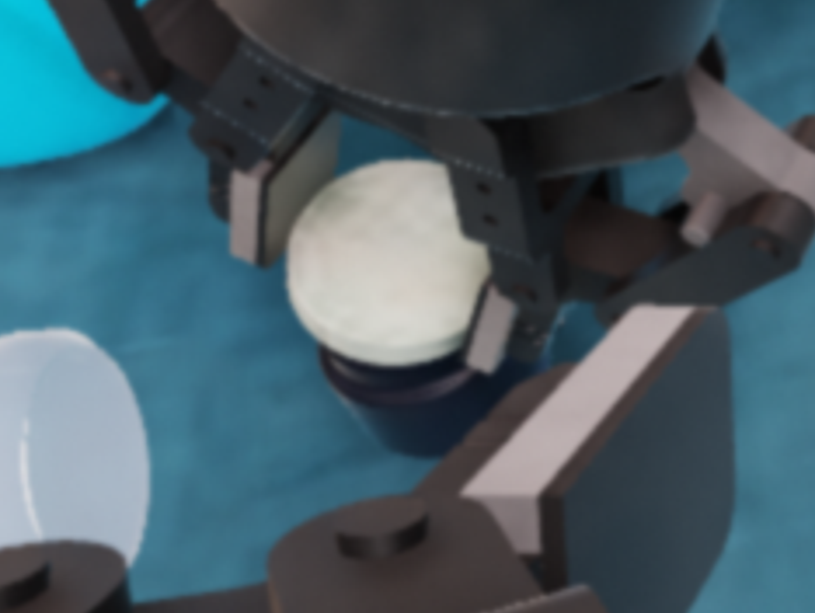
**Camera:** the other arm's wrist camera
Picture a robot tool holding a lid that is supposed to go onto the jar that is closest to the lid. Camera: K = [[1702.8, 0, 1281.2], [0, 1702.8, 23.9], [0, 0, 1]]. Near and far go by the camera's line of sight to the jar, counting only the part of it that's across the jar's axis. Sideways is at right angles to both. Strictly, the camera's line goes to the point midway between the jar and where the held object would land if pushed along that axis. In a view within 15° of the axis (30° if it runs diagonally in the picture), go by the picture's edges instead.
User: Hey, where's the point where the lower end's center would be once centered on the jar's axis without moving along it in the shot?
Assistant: (387, 267)

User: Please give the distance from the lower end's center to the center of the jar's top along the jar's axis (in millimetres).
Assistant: 10

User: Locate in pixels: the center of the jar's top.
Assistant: (404, 293)

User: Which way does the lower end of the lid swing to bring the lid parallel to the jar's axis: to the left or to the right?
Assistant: Right

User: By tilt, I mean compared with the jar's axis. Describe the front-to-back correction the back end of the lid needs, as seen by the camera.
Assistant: Leaning away from the camera

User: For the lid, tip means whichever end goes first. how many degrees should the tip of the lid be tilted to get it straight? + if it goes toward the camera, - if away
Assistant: +21°

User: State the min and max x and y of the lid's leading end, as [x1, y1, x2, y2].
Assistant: [287, 180, 510, 366]

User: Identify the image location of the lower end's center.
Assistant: (402, 270)

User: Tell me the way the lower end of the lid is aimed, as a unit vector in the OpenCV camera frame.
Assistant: [-0.44, 0.50, 0.74]

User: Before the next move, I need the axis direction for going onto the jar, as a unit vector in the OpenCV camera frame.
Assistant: [-0.05, 0.66, 0.75]

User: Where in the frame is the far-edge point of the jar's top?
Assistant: (371, 239)

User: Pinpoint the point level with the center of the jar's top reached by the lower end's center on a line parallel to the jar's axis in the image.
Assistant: (418, 297)

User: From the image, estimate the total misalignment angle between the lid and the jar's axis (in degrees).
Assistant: 25

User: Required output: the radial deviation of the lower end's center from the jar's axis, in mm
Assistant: 3
